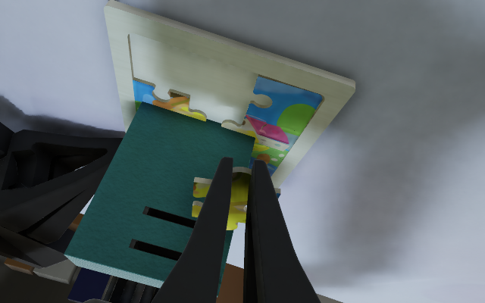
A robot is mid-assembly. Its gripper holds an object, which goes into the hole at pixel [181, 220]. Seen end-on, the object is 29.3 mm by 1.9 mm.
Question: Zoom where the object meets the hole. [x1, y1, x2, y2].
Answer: [50, 23, 330, 303]
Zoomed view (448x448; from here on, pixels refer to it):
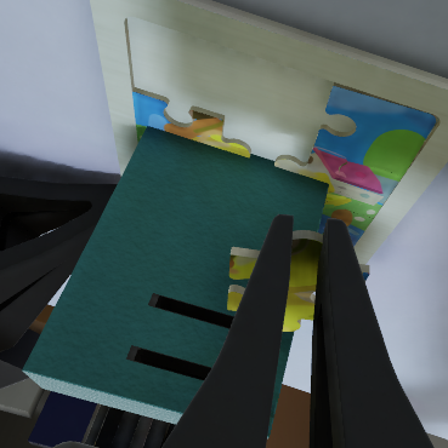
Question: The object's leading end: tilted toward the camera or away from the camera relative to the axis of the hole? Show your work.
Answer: Leading end at x=280, y=328
30 mm back along its center line: x=295, y=280
If it were straight, that would be at x=306, y=290
The difference has a component of 5.1 px away from the camera
At about 4.16 px/mm, that's 5.1 / 4.16 = 1.2 mm
Its back end leans asin(1.2 / 30) = 2° that way, so its leading end points toward the camera
Answer: Toward
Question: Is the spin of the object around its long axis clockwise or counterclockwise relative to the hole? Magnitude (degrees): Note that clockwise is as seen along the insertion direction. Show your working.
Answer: Across its leading end, its midline runs from x=268, y=326 to x=293, y=329
Matched to the hole, that would run from x=268, y=324 to x=293, y=331
So it's rolled about 8° counterclockwise
Answer: Counterclockwise, 8 degrees
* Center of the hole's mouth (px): x=210, y=316
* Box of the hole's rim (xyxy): [155, 295, 263, 337]
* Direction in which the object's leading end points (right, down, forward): [-0.15, 0.55, 0.82]
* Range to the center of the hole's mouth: 15.0 cm
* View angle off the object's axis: 21 degrees
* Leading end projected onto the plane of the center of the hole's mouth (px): x=275, y=336
